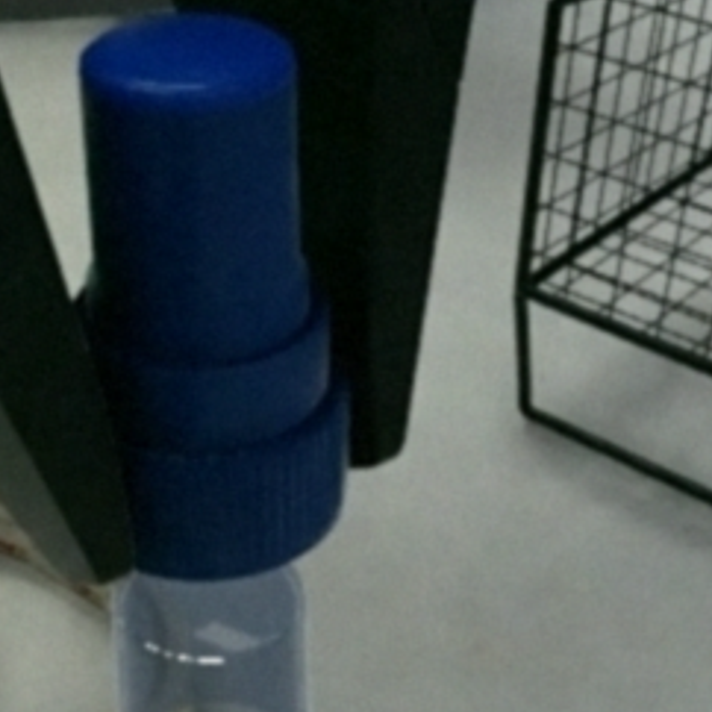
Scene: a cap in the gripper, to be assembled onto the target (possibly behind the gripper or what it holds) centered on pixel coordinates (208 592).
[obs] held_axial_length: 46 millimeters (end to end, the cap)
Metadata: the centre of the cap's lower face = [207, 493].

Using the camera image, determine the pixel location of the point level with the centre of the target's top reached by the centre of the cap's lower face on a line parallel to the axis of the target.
[211, 571]

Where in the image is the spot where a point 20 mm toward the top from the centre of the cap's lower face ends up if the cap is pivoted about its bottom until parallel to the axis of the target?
[200, 322]

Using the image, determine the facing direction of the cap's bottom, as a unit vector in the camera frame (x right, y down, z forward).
[0.02, 0.76, 0.65]

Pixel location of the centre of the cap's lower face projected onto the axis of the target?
[205, 514]

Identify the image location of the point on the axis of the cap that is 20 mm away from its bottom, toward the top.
[199, 321]

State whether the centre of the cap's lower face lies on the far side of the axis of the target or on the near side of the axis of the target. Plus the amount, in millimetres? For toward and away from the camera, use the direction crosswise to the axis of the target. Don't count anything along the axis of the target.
3.3 mm to the far side
